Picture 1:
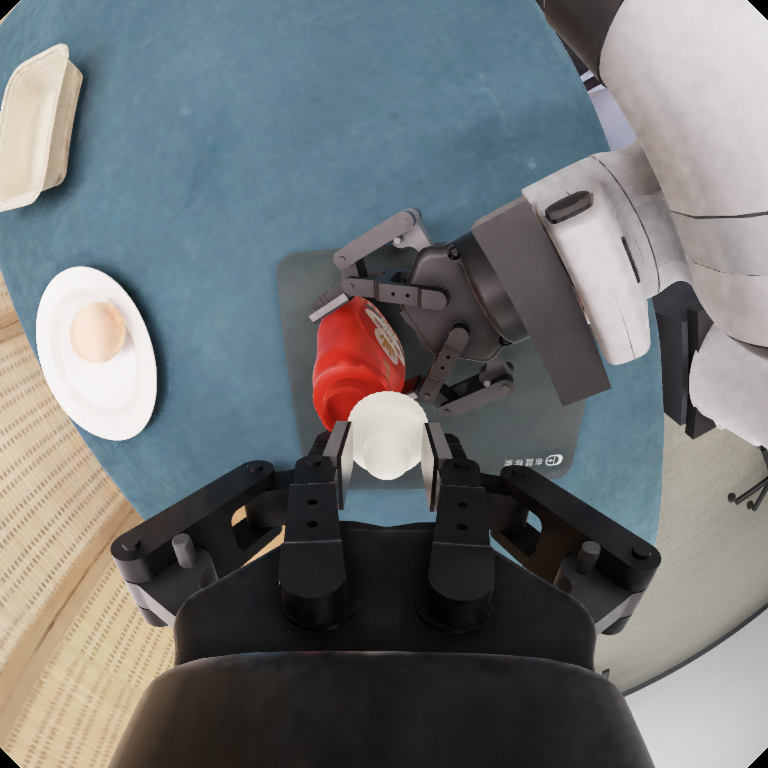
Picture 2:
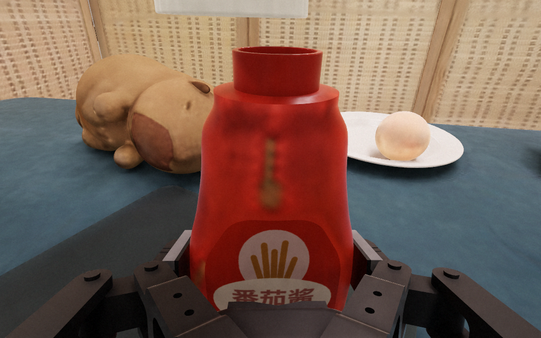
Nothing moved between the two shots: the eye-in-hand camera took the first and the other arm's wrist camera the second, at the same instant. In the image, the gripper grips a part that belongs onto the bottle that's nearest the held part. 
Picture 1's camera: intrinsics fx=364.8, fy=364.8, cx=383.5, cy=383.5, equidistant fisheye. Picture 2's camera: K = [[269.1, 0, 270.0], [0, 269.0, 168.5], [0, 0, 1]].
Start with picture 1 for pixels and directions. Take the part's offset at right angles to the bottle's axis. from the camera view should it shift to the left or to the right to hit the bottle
to the left

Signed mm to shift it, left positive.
19 mm
